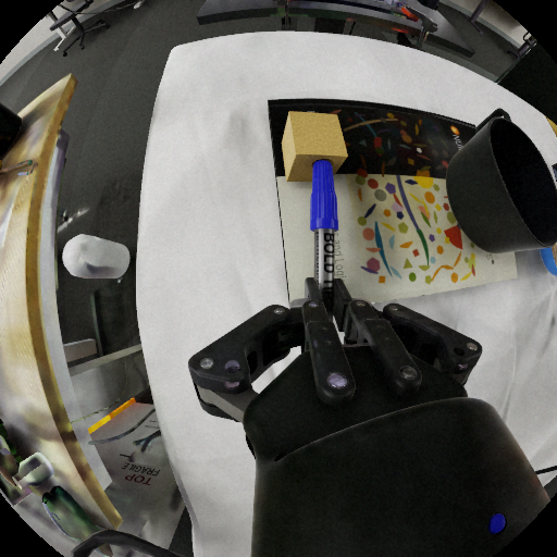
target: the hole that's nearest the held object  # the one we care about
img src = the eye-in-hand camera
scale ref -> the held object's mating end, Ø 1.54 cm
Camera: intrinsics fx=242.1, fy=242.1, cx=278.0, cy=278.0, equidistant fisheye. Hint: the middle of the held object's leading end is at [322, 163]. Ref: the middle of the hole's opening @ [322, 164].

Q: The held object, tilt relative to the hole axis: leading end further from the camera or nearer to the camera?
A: nearer

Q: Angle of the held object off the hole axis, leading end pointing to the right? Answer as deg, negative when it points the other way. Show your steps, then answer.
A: Leading end at [322, 163]
50 mm back along its center line: [324, 230]
If it were straight, that would be at [332, 228]
The difference has a component of 8.9 px to the left
At about 1.47 px/mm, that's 8.9 / 1.47 = 6.1 mm
Its tail end leans asin(6.1 / 50) = 7° that way, so its leading end points to the right
So: 7

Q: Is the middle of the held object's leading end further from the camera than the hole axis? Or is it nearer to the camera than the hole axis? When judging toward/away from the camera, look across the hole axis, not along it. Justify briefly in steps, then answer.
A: Leading end at [322, 163], hole at [322, 164]
Gap along the axis ≈ 1.6 mm
Pushed straight in, it lands at [322, 161]
Its miss has a component of 2.6 px nearer to the camera
Scale that way ≈ 0.65 px/mm
Offset = 2.6 / 0.65 = 4.0 mm
So: nearer
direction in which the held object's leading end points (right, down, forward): [0.01, -1.00, -0.02]
